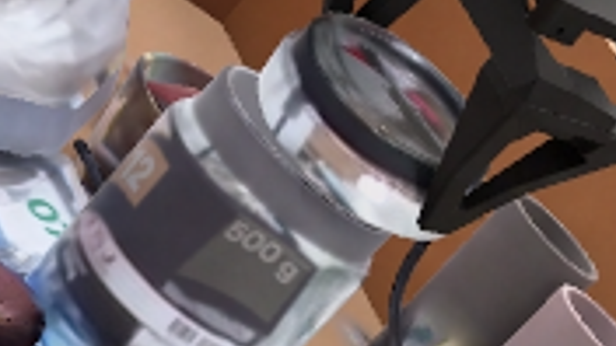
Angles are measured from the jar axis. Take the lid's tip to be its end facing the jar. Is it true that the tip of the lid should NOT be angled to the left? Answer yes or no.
no

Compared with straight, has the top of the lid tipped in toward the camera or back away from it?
It has tipped 13 degrees in toward the camera.

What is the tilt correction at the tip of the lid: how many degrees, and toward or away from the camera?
13° toward the camera

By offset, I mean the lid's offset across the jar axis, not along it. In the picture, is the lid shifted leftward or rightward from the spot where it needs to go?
It's shifted rightward.

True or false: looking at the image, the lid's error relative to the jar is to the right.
True
